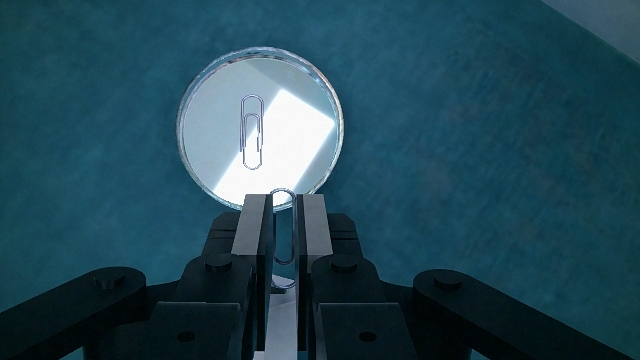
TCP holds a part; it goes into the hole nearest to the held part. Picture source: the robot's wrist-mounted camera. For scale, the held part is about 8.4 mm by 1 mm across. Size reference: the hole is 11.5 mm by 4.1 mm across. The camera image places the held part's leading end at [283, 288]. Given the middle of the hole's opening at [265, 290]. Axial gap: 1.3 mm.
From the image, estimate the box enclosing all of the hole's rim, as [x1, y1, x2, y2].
[243, 286, 286, 294]
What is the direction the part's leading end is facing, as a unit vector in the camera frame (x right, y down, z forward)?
[-0.02, 0.94, 0.34]
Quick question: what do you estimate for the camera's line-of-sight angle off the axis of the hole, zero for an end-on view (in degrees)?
60.8
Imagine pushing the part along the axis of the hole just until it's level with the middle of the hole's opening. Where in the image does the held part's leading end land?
[283, 293]
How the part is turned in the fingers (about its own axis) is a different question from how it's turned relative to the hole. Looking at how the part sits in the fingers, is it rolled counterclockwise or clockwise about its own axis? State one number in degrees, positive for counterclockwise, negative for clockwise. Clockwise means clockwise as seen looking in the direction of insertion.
-6.3
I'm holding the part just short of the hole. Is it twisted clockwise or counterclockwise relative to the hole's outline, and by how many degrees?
Clockwise, 6.8 degrees.
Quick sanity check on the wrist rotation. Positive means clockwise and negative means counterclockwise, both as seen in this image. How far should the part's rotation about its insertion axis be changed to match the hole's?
-6.8°
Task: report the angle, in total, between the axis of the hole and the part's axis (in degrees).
0.5
